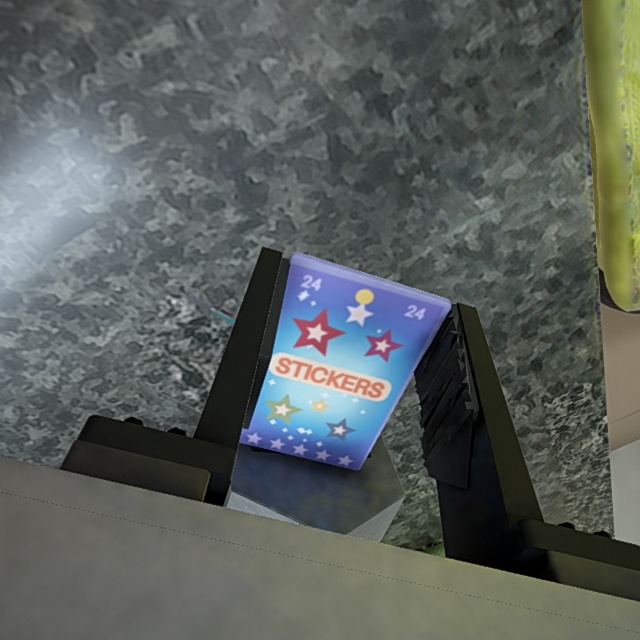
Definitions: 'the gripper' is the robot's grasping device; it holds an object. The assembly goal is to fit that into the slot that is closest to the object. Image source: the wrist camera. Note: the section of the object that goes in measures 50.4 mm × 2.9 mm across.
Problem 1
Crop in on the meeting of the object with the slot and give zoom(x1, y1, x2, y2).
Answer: zoom(120, 180, 450, 510)
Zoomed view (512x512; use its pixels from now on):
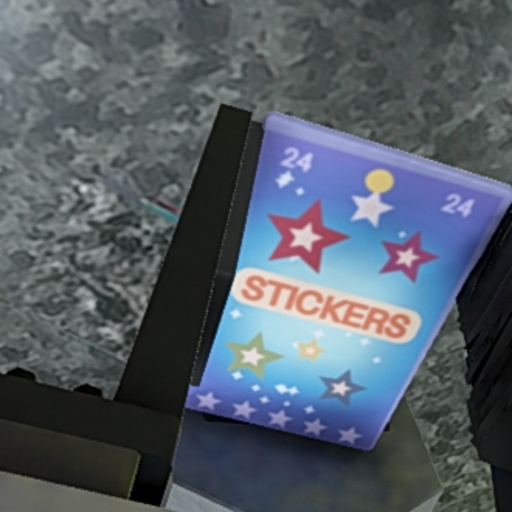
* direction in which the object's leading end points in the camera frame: [-0.28, 0.77, 0.58]
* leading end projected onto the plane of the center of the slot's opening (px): (275, 431)
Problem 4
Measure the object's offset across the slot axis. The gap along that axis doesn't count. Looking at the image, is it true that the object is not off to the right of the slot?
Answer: Yes
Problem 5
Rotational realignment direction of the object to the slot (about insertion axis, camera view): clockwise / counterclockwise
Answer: counterclockwise
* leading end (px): (277, 427)
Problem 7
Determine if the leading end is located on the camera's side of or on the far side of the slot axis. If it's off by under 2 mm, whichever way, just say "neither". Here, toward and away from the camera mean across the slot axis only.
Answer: camera's side
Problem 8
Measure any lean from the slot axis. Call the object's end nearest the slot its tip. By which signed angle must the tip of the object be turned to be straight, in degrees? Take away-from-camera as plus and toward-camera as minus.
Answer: -5°
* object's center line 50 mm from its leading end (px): (337, 282)
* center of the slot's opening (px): (300, 421)
